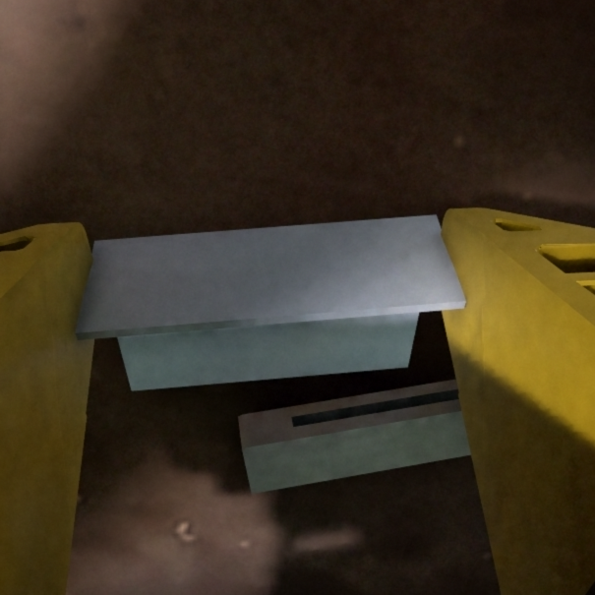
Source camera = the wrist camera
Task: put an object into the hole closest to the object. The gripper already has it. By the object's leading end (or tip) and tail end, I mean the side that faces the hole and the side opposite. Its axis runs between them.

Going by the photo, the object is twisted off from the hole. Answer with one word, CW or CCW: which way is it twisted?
CW
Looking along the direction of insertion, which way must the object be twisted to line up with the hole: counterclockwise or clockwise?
counterclockwise
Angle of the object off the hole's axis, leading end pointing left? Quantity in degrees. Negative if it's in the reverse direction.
-0.9
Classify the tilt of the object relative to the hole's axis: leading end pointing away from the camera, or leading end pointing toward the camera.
toward
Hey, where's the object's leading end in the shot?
(271, 375)
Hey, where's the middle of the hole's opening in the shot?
(429, 399)
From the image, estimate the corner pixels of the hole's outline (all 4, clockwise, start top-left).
(291, 416), (557, 372), (562, 381), (293, 427)
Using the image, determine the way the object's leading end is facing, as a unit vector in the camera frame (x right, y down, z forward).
[0.02, 0.70, 0.72]
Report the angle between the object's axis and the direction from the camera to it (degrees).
38.4 degrees
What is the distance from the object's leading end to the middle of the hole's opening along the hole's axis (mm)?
6.5 mm
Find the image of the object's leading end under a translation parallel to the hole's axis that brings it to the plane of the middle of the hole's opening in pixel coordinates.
(273, 392)
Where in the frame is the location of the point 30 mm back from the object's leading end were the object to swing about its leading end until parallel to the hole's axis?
(259, 278)
